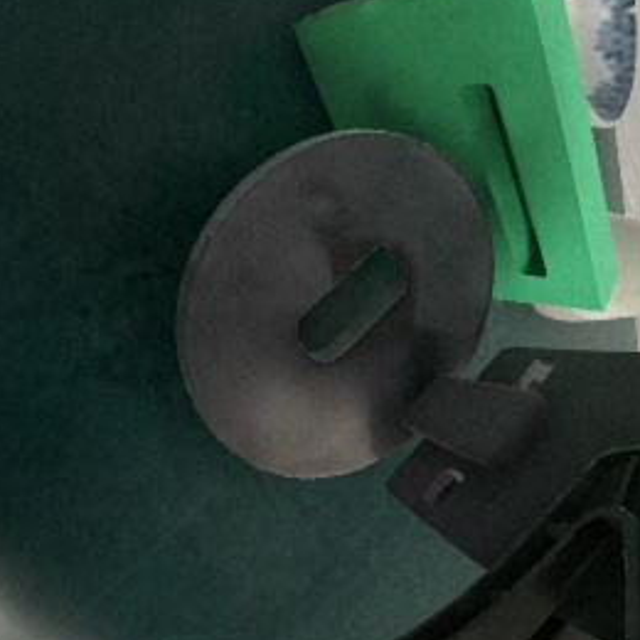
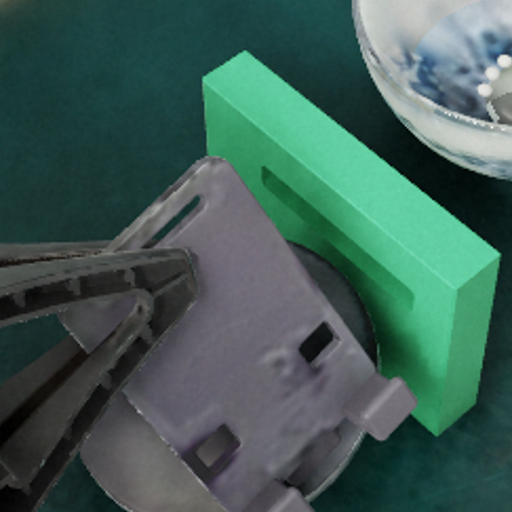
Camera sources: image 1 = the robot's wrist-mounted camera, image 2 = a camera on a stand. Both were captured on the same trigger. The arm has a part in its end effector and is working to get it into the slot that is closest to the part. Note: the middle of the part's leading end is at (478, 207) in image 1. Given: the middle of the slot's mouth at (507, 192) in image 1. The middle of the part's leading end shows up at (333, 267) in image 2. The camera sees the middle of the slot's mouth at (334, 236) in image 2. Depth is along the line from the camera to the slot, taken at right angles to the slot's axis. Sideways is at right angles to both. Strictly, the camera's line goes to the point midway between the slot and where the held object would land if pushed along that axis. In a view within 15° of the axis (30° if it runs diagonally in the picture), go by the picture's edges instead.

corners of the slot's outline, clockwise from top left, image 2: (261, 163), (414, 293), (412, 314), (261, 184)

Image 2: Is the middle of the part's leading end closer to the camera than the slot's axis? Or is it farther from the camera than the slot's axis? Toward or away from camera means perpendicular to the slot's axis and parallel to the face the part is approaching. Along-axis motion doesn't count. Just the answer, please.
farther
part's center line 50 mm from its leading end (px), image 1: (343, 336)
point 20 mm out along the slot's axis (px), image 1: (473, 240)
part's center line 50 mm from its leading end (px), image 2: (208, 393)

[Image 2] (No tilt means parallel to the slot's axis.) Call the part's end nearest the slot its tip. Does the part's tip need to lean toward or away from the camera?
It needs to lean away from the camera.

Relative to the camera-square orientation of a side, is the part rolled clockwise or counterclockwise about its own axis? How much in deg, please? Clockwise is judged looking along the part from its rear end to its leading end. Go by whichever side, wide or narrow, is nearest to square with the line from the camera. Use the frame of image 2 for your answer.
counterclockwise, 24 deg
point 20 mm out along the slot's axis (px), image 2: (282, 275)
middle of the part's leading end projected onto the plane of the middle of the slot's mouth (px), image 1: (483, 200)

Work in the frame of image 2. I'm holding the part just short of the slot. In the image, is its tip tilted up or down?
Up
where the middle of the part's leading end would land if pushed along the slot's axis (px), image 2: (342, 260)

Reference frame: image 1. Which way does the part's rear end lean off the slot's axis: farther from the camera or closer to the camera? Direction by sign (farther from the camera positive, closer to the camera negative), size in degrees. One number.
11

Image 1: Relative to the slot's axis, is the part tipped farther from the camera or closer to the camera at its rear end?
farther
